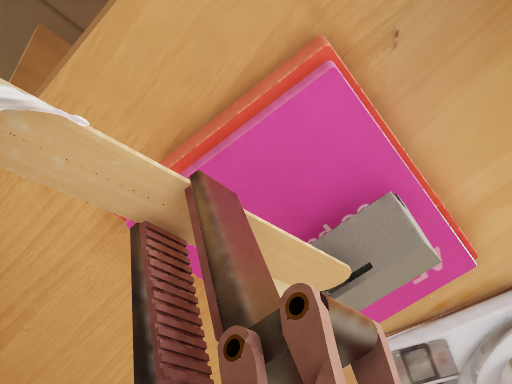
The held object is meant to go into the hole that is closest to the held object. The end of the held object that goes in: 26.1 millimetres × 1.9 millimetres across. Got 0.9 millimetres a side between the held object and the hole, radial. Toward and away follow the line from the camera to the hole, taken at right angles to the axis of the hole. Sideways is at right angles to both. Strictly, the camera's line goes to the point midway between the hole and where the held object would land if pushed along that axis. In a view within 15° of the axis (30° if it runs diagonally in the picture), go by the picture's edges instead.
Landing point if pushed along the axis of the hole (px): [344, 287]
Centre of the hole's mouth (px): [348, 278]
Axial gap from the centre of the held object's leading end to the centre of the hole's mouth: 8.6 mm
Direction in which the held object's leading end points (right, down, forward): [0.60, 0.36, 0.72]
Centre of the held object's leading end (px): [337, 284]
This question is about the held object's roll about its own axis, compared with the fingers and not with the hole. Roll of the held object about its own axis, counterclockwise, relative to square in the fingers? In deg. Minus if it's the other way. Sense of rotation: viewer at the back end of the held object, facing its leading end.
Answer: -6.3
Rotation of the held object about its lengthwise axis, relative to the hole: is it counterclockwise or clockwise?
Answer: Clockwise
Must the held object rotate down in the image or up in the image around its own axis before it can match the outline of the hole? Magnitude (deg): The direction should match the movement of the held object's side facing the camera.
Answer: Up, 7.1 degrees
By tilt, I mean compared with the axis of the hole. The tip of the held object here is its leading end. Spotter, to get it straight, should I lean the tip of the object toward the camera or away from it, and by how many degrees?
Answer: Away from the camera, 5.8°
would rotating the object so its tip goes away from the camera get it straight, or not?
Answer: yes
